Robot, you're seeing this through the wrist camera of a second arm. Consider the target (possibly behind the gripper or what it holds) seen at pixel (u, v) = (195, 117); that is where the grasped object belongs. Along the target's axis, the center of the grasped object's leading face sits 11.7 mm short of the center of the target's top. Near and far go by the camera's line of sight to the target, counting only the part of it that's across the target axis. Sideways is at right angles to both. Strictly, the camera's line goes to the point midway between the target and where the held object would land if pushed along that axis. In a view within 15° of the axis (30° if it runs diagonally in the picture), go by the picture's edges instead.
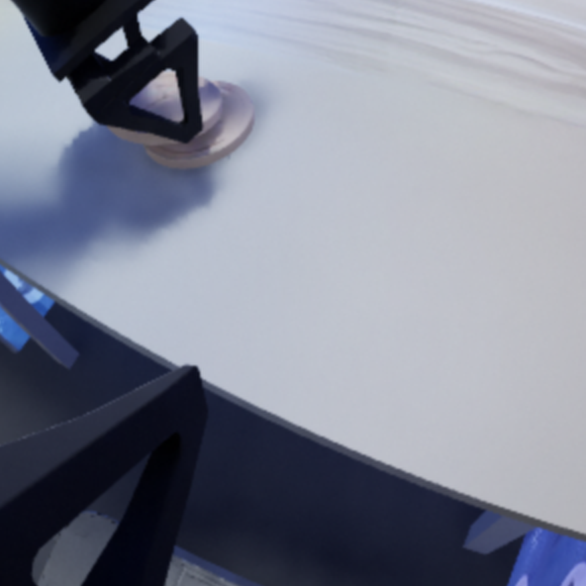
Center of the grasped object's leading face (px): x=163, y=111
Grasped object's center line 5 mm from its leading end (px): x=162, y=104
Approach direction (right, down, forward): [-0.04, 0.60, 0.80]
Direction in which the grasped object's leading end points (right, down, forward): [-0.21, 0.72, 0.66]
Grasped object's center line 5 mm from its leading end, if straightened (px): x=161, y=105
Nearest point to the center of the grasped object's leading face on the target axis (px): x=191, y=103
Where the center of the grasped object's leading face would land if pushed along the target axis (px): x=168, y=124

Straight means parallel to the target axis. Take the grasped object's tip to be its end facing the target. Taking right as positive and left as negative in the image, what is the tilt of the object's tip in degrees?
-14.1°

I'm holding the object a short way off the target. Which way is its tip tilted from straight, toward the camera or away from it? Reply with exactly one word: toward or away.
toward

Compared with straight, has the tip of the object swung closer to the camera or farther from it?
closer
